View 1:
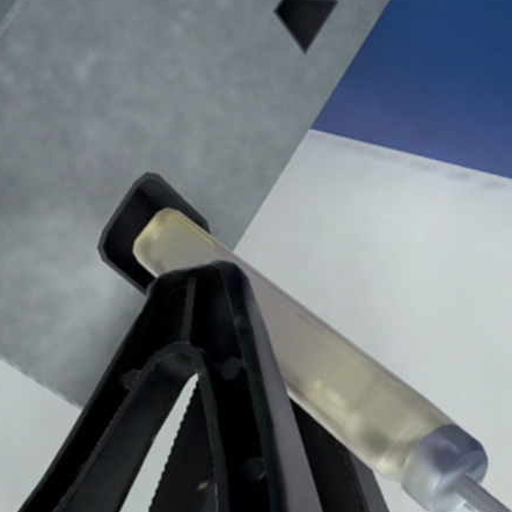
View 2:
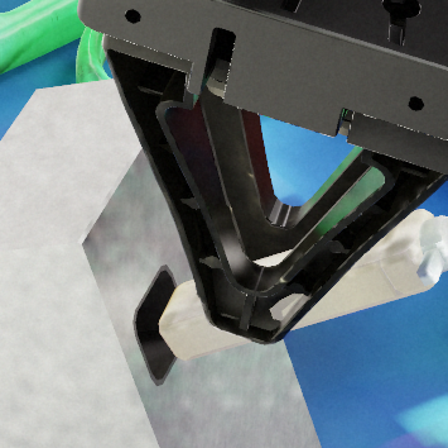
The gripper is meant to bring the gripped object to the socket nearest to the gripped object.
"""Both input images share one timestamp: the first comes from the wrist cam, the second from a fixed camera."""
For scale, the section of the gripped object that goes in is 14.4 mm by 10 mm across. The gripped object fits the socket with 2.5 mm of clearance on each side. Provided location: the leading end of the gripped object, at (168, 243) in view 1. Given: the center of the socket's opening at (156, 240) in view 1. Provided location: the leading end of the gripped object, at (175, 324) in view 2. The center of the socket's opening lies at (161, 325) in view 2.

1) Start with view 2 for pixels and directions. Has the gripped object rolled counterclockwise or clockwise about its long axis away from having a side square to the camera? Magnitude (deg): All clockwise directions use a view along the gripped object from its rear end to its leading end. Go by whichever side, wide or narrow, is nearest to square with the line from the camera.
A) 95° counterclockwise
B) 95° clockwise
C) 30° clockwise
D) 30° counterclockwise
D
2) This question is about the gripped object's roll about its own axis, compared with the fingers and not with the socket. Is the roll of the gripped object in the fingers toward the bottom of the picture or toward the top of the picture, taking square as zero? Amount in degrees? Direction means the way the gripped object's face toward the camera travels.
1° up
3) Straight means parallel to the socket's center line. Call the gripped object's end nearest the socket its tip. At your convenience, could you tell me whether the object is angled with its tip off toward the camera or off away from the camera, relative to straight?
Away
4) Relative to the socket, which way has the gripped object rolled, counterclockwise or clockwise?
Counterclockwise
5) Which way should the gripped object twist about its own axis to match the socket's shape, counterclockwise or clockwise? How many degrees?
3° clockwise
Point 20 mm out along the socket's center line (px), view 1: (244, 276)
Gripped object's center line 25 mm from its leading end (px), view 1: (264, 322)
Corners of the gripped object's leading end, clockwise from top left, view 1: (160, 199), (210, 239), (175, 284), (123, 246)
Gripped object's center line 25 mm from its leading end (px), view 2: (288, 290)
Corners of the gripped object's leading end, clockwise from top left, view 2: (174, 282), (199, 320), (177, 366), (151, 328)
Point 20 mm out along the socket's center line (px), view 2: (260, 315)
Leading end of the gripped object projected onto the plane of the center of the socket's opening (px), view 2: (162, 325)
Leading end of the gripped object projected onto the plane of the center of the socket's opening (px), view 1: (157, 238)
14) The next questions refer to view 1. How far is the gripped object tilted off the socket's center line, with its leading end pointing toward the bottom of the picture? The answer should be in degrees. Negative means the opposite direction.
-12
